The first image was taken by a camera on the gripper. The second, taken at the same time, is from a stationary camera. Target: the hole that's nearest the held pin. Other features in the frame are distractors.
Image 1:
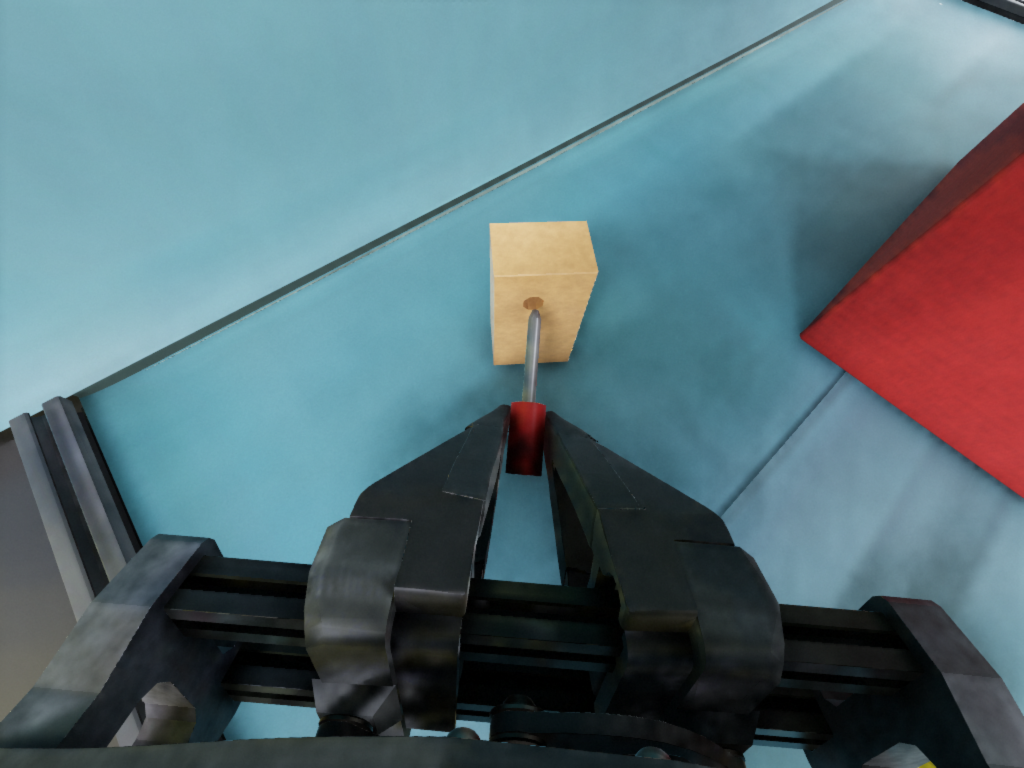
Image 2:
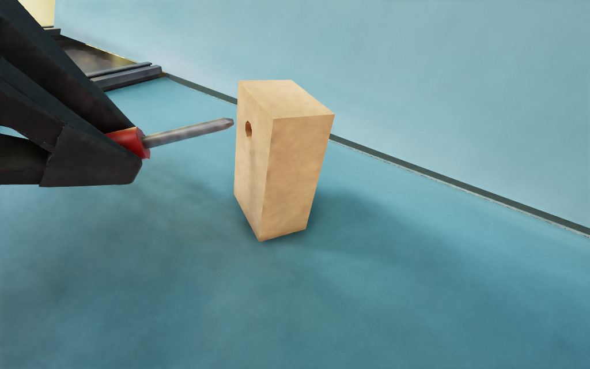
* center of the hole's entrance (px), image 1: (533, 303)
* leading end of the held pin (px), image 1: (535, 310)
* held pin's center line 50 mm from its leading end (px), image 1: (525, 436)
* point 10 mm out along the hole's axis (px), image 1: (535, 323)
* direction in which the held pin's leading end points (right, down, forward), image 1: [0.08, -0.98, 0.20]
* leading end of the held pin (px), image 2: (233, 121)
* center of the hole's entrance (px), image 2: (248, 130)
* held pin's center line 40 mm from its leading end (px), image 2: (138, 144)
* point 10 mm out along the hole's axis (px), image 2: (227, 132)
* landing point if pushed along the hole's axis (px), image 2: (248, 120)
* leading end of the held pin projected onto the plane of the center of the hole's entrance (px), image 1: (533, 296)
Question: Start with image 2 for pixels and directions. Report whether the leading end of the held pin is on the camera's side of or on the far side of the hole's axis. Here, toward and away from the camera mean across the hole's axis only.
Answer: camera's side
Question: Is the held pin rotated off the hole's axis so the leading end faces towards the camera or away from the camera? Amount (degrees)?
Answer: towards, 15 degrees
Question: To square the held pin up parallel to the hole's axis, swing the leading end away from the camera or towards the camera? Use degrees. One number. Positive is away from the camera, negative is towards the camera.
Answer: 15
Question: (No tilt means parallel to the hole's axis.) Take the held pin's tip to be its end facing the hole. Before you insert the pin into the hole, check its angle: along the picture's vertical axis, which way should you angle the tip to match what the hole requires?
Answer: Down
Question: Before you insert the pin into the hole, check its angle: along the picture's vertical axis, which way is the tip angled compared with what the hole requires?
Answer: Up
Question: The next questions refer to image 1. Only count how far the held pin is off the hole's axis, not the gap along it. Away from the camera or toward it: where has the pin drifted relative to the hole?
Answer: Toward it
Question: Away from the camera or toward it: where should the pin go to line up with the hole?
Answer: Away from it
